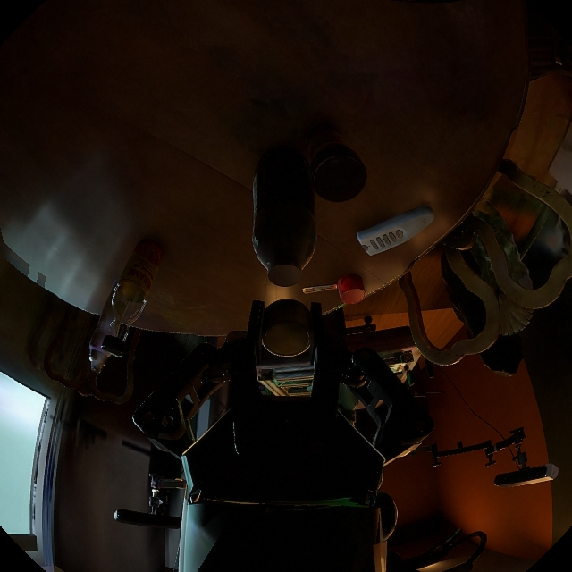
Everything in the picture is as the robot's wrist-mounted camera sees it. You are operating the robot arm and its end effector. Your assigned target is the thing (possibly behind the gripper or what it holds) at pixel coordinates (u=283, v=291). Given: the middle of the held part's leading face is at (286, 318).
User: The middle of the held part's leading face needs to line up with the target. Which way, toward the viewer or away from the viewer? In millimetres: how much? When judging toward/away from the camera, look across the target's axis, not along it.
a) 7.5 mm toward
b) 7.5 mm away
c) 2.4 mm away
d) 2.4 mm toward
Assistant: a
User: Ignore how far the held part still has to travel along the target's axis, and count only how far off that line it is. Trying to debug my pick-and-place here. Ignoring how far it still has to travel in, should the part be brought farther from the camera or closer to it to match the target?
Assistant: Closer
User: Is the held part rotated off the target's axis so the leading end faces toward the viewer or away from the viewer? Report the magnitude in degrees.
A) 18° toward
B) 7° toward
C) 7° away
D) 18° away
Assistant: D
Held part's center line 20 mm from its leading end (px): (287, 339)
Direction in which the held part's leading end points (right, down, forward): [-0.01, -0.54, 0.84]
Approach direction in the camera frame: [-0.01, -0.78, 0.63]
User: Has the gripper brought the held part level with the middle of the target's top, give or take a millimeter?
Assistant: No
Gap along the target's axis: 17.5 mm
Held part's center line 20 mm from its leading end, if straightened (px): (287, 345)
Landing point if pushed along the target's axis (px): (286, 298)
